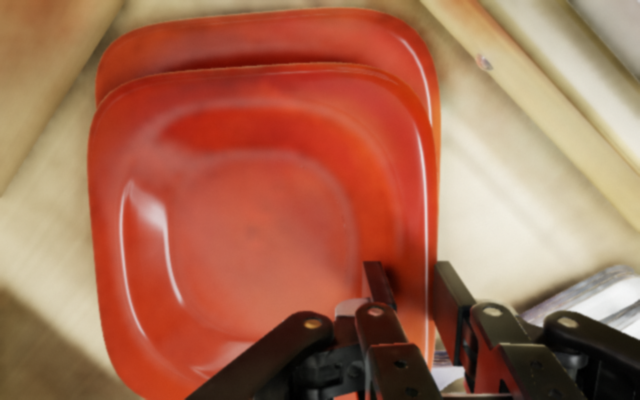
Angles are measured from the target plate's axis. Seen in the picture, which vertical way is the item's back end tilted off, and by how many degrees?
Up, 12°
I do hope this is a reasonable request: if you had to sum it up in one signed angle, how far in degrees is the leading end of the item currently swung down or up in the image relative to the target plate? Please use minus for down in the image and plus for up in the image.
-12°
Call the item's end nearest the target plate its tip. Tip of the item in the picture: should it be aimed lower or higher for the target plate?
higher
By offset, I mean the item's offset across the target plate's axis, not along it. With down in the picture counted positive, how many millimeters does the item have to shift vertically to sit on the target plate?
-18 mm
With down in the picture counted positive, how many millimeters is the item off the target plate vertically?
18 mm
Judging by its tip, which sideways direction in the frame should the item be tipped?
Left
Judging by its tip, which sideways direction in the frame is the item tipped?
Right
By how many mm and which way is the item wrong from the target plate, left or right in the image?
2 mm right
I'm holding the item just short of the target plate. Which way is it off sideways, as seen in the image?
Right.
